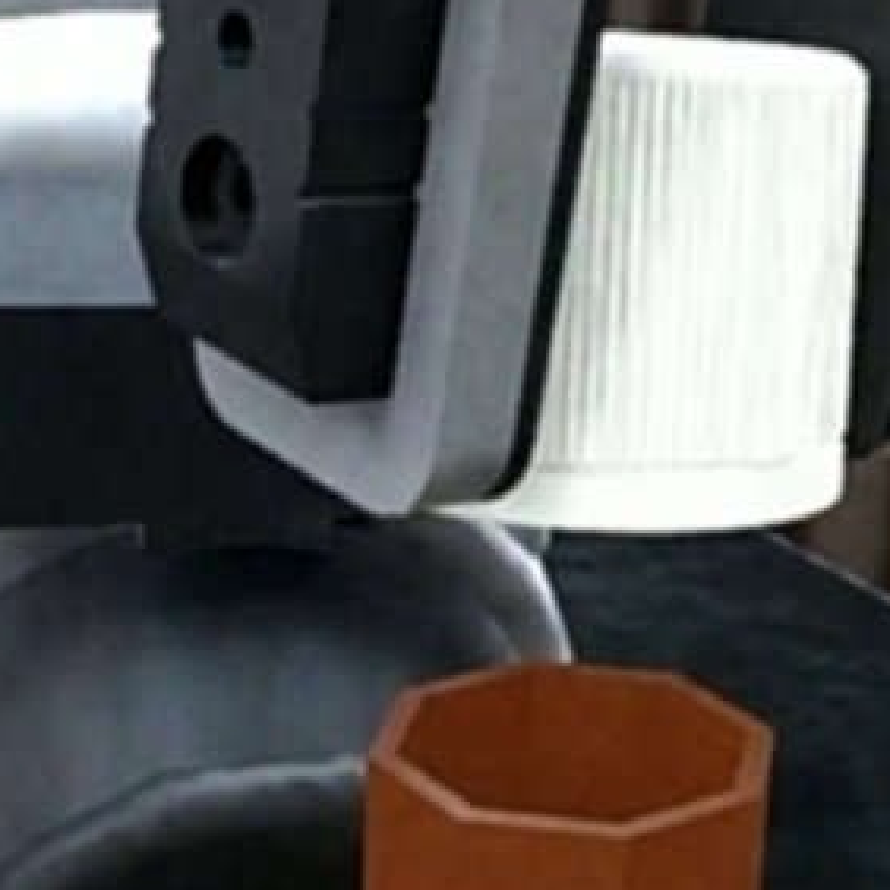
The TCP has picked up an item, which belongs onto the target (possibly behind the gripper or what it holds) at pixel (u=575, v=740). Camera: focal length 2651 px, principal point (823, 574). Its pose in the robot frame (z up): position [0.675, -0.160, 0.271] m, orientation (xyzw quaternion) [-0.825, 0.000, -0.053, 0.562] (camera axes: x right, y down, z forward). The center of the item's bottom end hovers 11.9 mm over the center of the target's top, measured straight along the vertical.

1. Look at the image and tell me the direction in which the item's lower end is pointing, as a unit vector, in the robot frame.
[0.01, -0.14, -0.99]

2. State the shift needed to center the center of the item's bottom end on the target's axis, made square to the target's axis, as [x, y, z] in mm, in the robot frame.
[-0.1, -11.1, 0.0]

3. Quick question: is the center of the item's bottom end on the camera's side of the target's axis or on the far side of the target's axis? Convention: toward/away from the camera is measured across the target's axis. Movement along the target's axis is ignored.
far side

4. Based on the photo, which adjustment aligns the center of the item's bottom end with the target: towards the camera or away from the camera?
towards

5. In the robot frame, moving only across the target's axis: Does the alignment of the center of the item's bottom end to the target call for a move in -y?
yes

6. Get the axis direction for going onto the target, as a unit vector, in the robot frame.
[0.00, 0.00, -1.00]

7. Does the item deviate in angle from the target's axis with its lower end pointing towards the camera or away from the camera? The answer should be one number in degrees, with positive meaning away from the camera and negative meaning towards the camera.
-8
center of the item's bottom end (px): (593, 478)
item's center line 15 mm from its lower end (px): (605, 223)
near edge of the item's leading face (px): (590, 531)
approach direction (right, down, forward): [-0.09, 0.93, 0.36]
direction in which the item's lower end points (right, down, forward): [-0.07, 0.97, 0.23]
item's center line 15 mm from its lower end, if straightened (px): (608, 229)
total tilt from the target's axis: 8°
